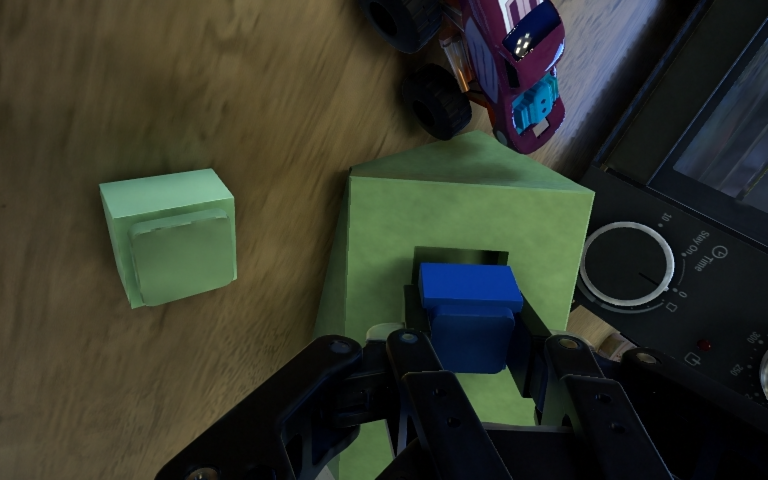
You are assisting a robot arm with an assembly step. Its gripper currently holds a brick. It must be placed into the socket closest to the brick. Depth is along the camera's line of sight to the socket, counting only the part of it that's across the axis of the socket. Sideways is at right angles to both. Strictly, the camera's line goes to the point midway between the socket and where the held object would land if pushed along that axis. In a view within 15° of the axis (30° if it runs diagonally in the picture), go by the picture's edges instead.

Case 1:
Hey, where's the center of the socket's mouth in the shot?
(456, 292)
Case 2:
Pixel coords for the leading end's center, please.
(459, 298)
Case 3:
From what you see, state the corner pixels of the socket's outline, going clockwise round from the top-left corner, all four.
(414, 245), (509, 251), (495, 335), (406, 330)
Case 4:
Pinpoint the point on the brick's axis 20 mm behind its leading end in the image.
(467, 337)
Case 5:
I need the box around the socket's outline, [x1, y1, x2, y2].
[406, 245, 509, 335]
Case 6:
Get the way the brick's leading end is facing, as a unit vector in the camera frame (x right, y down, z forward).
[0.01, -0.54, 0.84]
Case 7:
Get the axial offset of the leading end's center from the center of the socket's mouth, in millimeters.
6 mm
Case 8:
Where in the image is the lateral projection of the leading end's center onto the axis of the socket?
(458, 299)
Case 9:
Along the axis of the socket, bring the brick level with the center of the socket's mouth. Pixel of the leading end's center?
(456, 291)
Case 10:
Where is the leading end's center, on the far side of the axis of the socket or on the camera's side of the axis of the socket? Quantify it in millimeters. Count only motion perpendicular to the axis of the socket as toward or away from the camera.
0 mm
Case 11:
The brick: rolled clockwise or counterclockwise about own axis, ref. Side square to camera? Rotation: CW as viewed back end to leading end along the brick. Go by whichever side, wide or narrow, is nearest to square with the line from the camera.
Clockwise
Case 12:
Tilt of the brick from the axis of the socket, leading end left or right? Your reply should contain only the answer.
Right
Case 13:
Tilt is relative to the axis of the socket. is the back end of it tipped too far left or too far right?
left
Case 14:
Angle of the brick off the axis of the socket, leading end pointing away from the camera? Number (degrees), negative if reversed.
-13
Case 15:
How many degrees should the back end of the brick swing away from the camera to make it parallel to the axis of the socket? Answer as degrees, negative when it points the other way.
-13
